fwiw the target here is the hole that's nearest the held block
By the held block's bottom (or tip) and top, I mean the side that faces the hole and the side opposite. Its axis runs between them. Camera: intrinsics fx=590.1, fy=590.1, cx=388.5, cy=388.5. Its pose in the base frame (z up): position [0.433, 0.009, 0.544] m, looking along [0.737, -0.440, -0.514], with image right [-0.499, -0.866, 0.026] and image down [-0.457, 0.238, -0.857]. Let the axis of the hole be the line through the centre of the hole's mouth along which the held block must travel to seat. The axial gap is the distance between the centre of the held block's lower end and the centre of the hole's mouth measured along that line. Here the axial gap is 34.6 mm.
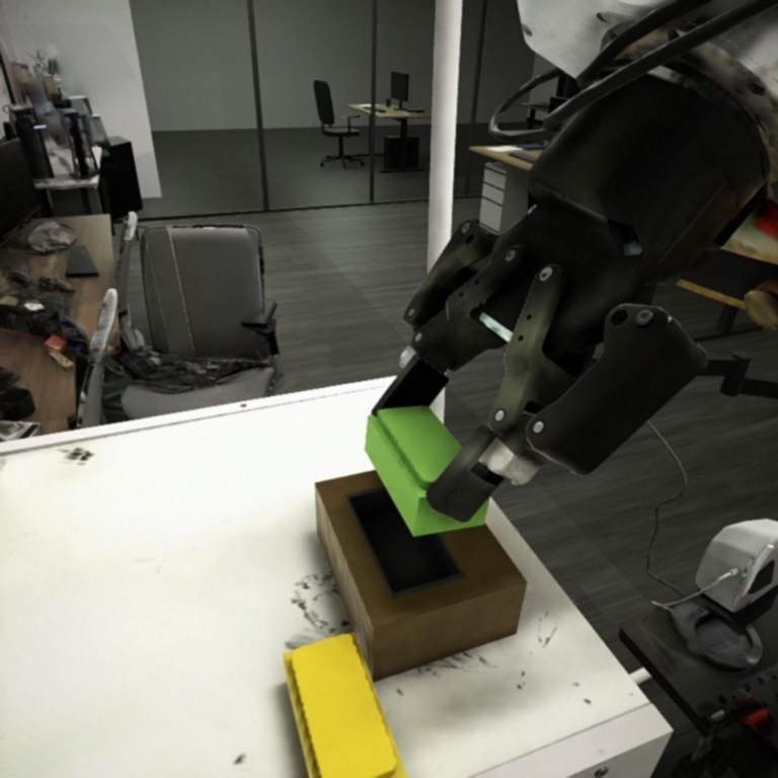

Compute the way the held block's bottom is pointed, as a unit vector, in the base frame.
[-0.03, 0.10, -0.99]
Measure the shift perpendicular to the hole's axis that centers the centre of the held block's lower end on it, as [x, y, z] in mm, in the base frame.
[7.6, 3.9, 0.0]
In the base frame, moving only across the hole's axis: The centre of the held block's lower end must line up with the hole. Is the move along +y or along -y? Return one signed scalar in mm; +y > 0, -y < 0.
3.9
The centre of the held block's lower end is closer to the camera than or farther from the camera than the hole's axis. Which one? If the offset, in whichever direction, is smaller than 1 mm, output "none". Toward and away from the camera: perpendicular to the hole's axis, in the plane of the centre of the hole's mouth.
closer
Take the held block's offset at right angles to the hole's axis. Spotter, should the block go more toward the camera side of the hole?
No
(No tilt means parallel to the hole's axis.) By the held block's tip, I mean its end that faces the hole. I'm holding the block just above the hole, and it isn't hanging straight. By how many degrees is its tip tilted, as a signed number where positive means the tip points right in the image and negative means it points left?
-4°
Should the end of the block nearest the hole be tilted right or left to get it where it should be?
right
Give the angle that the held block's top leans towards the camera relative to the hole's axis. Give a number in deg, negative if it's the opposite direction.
-5
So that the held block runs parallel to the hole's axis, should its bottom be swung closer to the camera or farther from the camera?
farther
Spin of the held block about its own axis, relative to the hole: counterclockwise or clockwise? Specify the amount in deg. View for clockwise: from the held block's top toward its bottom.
clockwise, 1°
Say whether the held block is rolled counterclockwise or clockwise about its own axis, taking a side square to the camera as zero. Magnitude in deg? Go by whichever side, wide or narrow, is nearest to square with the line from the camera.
counterclockwise, 27°
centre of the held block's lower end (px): (419, 484)
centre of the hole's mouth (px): (400, 532)
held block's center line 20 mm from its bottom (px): (425, 446)
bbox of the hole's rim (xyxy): [348, 484, 460, 592]
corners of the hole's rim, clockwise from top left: (348, 497), (406, 484), (460, 573), (393, 592)
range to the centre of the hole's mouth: 29.6 cm
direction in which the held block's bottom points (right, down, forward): [-0.10, 0.89, 0.45]
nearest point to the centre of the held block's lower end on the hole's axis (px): (403, 477)
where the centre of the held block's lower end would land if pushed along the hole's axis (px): (415, 540)
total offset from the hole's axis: 8.6 mm
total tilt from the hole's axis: 6°
